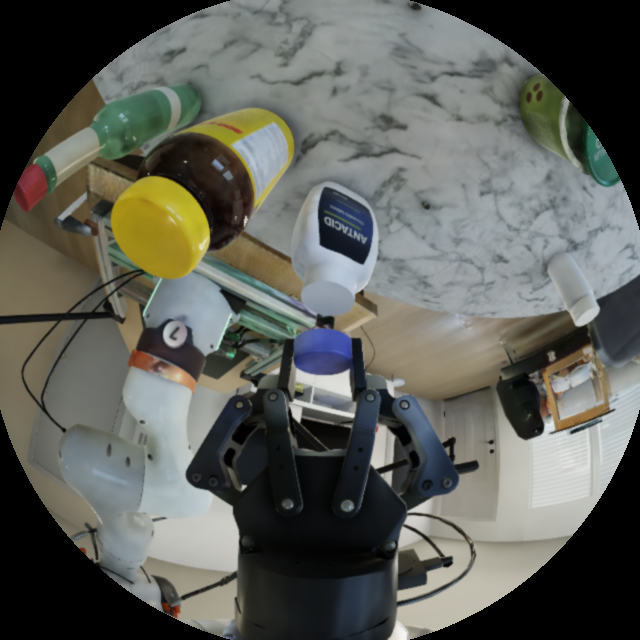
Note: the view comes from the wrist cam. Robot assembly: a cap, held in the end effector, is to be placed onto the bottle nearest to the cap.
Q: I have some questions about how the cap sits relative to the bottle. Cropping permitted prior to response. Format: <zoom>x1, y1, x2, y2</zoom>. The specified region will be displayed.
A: <zoom>270, 250, 390, 370</zoom>
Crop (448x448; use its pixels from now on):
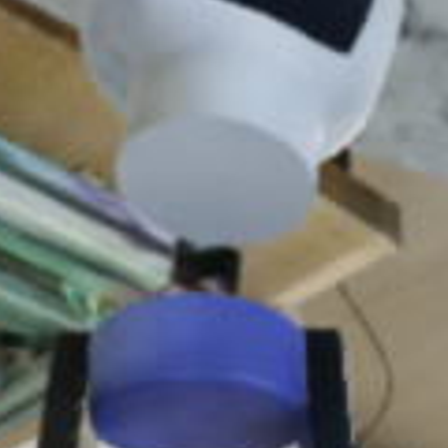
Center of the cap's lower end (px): (199, 351)
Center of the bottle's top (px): (214, 187)
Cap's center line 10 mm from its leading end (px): (198, 402)
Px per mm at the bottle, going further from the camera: 3.6
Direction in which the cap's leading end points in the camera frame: [0.02, -0.82, 0.57]
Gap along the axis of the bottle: 21.9 mm
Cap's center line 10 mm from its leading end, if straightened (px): (192, 402)
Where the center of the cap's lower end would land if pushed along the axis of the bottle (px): (212, 250)

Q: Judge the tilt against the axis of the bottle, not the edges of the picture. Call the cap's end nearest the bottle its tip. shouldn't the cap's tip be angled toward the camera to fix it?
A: yes

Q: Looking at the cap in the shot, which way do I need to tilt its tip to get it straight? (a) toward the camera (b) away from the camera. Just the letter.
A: a

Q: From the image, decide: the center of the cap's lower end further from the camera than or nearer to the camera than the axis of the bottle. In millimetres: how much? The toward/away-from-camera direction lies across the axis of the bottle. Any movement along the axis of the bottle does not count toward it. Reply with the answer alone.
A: 19.5 mm further
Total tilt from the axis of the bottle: 6°
